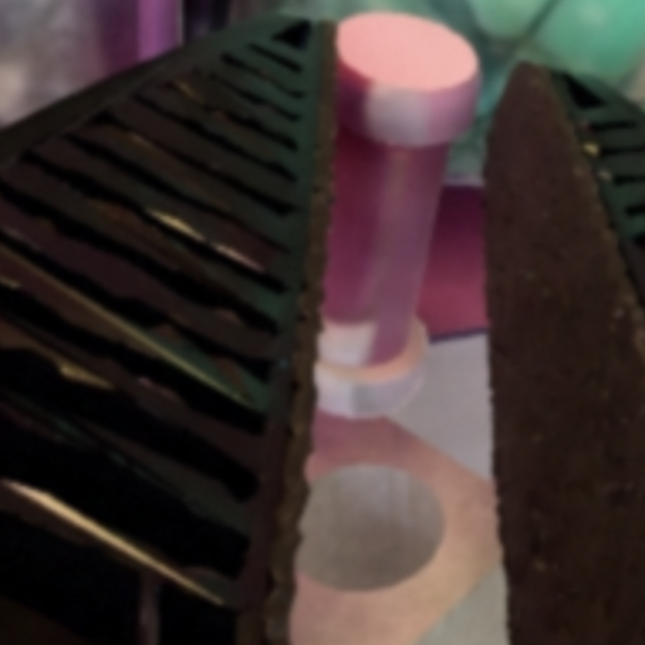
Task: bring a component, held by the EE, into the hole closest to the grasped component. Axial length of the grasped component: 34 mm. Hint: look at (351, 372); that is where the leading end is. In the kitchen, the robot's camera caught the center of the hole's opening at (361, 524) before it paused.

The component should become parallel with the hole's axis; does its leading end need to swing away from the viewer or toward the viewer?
Toward
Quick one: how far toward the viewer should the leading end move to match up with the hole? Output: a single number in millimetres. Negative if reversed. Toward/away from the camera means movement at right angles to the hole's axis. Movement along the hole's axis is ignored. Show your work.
Leading end at (351, 372), hole at (361, 524)
Gap along the axis ≈ 16.1 mm
Pushed straight in, it lands at (359, 501)
Its miss has a component of 23.3 px away from the viewer
Scale that way ≈ 8.21 px/mm
Offset = 23.3 / 8.21 = 2.8 mm
Final answer: 2.8
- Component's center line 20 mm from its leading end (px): (391, 192)
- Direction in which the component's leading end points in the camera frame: [-0.18, 0.85, 0.50]
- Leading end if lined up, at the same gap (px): (353, 394)
